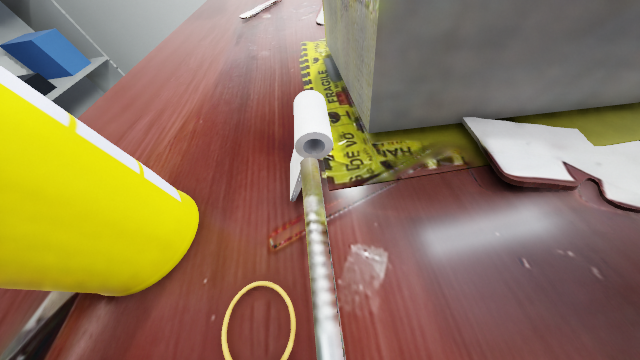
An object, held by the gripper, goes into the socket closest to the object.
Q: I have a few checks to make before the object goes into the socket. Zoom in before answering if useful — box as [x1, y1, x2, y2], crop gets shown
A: [240, 130, 350, 240]
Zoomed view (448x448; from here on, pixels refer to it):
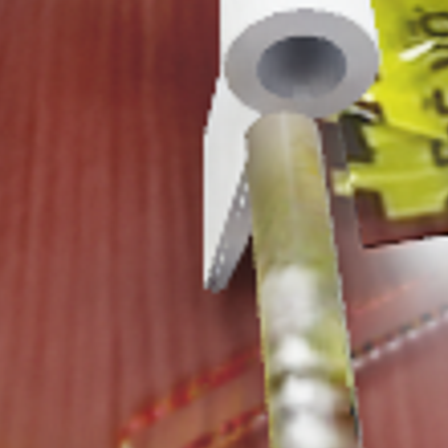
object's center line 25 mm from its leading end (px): (311, 380)
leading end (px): (281, 134)
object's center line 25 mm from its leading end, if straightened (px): (299, 370)
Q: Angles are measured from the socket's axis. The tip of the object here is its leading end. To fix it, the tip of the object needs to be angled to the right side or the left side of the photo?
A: It needs to be angled to the right side.
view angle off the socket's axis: 45°
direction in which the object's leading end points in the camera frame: [-0.13, -0.87, 0.47]
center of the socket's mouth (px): (301, 69)
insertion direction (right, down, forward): [-0.09, -0.82, 0.57]
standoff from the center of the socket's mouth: 9.1 mm
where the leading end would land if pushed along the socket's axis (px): (276, 68)
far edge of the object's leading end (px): (283, 153)
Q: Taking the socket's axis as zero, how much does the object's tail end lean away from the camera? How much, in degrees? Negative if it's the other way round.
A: +6
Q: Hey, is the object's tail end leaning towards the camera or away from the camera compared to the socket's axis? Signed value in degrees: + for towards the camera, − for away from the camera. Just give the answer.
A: -6
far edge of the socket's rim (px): (304, 100)
